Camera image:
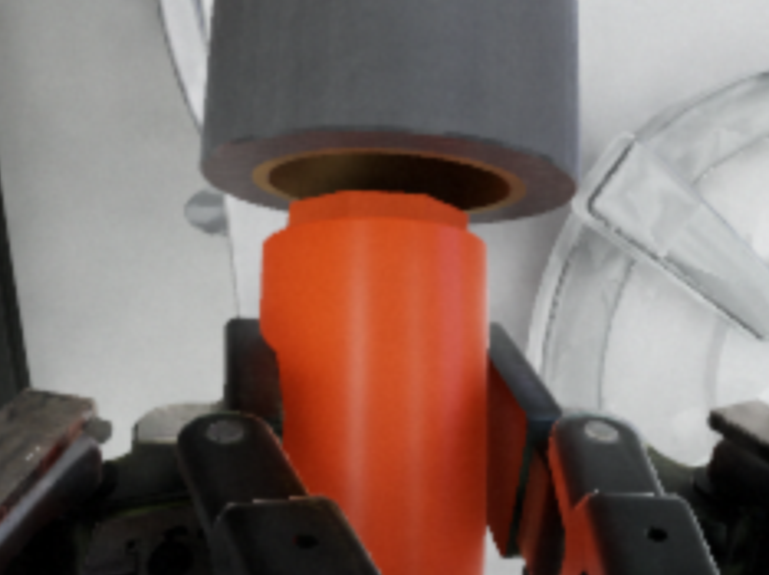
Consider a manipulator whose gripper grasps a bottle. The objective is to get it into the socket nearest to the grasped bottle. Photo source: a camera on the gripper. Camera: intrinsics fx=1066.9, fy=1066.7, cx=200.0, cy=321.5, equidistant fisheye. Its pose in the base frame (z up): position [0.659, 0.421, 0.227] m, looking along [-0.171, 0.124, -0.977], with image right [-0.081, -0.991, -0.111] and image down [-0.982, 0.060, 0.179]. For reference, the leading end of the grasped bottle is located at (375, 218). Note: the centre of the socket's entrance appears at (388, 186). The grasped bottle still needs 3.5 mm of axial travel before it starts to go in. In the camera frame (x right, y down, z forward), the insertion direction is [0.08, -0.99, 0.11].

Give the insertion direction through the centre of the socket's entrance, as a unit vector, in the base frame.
[0.95, -0.12, -0.29]

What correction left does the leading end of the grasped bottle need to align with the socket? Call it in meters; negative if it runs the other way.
-0.0019

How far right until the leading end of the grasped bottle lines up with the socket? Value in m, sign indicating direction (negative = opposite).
+0.0019

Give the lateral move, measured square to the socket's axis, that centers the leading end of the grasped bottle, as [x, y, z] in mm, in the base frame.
[2.0, -1.7, 7.2]

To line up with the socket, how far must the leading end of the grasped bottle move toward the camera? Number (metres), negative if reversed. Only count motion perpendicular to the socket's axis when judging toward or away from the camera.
+0.0074

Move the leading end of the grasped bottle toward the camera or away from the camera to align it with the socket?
toward

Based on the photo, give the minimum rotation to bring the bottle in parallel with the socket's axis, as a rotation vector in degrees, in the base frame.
[-1, -4, -1]

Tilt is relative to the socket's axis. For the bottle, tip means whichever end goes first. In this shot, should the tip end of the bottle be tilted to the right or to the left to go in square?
It should be tilted to the right.

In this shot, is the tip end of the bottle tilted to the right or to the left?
It's tilted to the left.

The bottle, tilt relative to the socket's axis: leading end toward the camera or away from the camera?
away

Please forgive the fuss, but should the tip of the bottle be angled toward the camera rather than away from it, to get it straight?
Yes

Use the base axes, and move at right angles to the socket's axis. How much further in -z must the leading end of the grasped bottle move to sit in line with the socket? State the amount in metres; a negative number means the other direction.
-0.0072

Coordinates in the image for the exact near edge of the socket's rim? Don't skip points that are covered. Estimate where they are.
(391, 152)

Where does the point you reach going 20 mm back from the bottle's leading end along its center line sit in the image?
(371, 343)

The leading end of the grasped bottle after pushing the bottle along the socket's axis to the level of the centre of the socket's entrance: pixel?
(376, 196)

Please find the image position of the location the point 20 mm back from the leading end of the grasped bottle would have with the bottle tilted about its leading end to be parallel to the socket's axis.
(367, 344)
